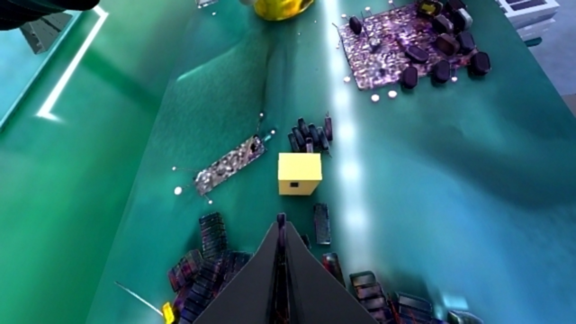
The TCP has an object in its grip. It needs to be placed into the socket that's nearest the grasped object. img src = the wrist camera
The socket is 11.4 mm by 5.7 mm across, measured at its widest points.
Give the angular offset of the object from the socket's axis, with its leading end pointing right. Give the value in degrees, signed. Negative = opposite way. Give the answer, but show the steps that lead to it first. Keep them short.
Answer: Leading end at (281, 213)
20 mm back along its center line: (281, 250)
If it were straight, that would be at (281, 250)
The difference has a component of 0.7 px right
At about 1.79 px/mm, that's 0.7 / 1.79 = 0.4 mm
Its rear end leans asin(0.4 / 20) = 1° that way, so its leading end points left
So: -1
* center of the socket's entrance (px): (294, 184)
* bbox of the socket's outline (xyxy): [289, 182, 299, 187]
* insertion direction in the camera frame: [0.00, -0.93, 0.37]
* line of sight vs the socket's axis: 75°
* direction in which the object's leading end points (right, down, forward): [-0.02, -0.93, 0.37]
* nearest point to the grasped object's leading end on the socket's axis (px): (294, 213)
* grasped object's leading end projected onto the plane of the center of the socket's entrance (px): (282, 184)
